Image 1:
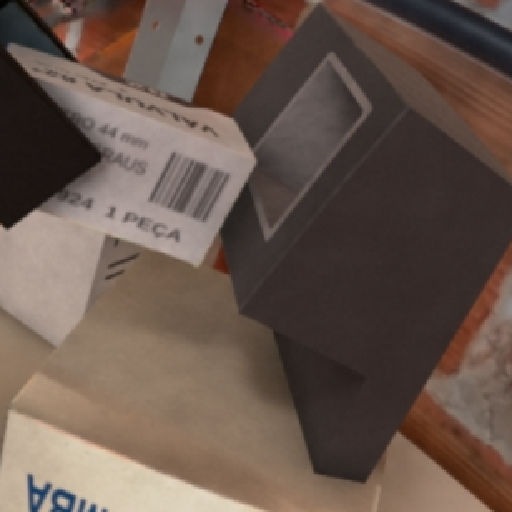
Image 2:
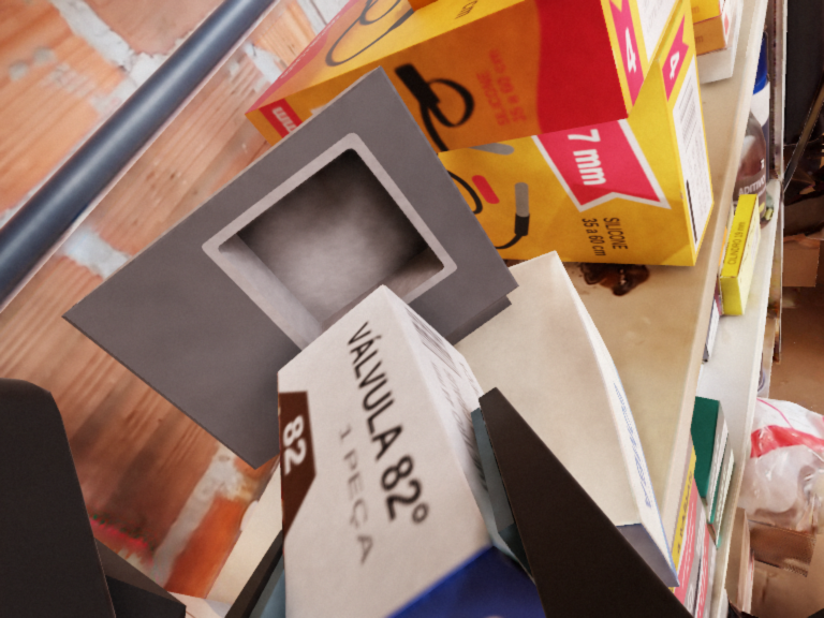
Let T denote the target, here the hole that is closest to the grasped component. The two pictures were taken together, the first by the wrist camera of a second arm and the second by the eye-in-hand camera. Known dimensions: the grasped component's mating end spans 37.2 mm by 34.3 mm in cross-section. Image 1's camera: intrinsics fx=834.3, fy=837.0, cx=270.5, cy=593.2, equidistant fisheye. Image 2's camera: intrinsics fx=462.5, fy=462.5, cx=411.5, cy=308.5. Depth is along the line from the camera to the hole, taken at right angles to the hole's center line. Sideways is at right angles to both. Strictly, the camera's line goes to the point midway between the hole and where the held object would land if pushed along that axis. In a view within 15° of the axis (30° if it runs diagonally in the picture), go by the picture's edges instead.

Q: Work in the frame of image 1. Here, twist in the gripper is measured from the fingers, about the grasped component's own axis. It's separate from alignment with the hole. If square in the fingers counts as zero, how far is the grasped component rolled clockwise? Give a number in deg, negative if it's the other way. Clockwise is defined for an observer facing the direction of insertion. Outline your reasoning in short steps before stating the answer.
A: Across its leading end, its midline runs from (190, 240) to (247, 139)
Square in the fingers, that would run from (189, 237) to (248, 141)
So it's rolled about 5° counterclockwise
=> -5
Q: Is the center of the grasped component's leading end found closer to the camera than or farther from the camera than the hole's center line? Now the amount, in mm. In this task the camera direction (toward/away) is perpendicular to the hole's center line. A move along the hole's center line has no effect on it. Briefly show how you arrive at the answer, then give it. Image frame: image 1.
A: Image 1: leading end at (217, 190), hole at (300, 139)
Image 2: leading end at (374, 363), hole at (337, 258)
Let g be the gap along the axis, d the offset away from image 1's camera, and s the offset downward in image 1
s ≈ 23.5 mm
In image 1 it looks 11.8 mm out along the axis: 0.92 g + 0.38 d - 0.02 s = 11.8
In image 2 it looks 7.0 mm across the axis (right is positive): -0.65 d + 0.76 s = 7.0
Solving: g = 6.4 mm, d = 16.7 mm
=> 16.7 mm farther
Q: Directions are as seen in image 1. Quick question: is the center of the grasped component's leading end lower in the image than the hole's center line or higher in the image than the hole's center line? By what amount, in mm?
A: 23.5 mm lower
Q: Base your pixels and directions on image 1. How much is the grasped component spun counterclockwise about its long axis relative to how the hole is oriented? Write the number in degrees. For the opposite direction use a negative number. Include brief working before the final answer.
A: Across its leading end, its midline runs from (190, 240) to (247, 139)
Matched to the hole, that would run from (189, 238) to (247, 141)
So it's rolled about 5° counterclockwise
=> 5
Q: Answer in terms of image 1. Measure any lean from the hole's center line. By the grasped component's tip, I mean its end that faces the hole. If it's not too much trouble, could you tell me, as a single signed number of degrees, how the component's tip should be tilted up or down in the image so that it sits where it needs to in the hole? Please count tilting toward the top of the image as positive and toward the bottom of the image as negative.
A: -5°
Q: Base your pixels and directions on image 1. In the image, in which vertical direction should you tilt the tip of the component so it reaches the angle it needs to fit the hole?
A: Down
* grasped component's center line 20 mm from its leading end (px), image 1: (152, 165)
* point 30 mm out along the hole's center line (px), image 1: (204, 84)
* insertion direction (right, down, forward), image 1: [0.80, 0.23, 0.55]
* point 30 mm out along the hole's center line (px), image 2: (342, 306)
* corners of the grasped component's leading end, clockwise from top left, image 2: (276, 371), (386, 277), (464, 357), (365, 435)
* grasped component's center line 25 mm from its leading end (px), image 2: (393, 429)
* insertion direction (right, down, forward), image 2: [-0.18, -0.41, 0.90]
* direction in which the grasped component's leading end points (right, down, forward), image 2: [-0.23, -0.47, 0.85]
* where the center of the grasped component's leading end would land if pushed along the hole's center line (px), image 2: (372, 351)
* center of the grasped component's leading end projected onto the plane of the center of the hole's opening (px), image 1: (236, 200)
